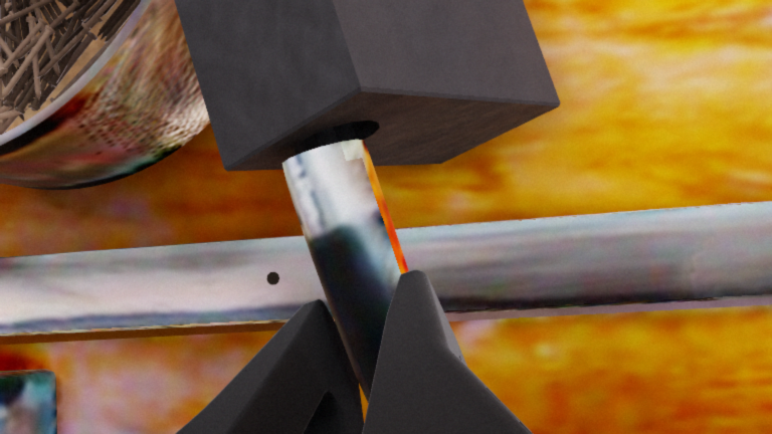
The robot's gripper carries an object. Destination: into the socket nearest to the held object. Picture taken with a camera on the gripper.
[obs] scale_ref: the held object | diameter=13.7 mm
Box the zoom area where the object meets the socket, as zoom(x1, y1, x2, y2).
zoom(110, 0, 460, 350)
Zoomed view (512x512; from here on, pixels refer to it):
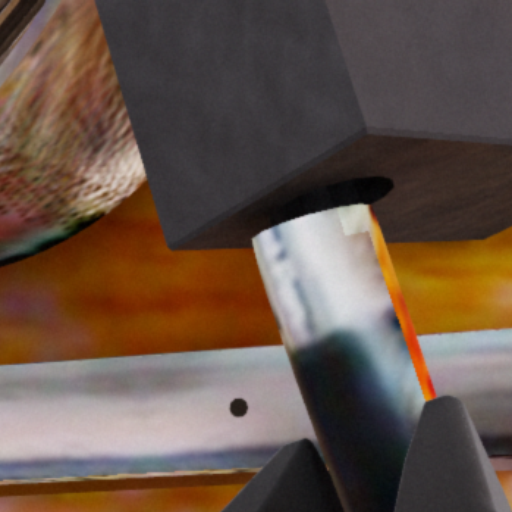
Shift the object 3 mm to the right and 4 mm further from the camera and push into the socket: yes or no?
No. Tilt the object's back end 5° nearer to the camera, pivoting on its leading end. Then make that move, and slide it straight in.
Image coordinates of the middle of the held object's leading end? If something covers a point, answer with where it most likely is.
(311, 221)
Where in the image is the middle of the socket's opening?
(331, 203)
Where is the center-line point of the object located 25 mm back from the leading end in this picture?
(385, 448)
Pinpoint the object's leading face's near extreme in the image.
(307, 211)
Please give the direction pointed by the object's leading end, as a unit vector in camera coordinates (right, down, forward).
[-0.31, -0.95, 0.06]
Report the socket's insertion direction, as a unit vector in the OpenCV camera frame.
[-0.31, -0.94, 0.15]
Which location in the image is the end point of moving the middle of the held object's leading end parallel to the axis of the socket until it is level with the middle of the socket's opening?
(305, 201)
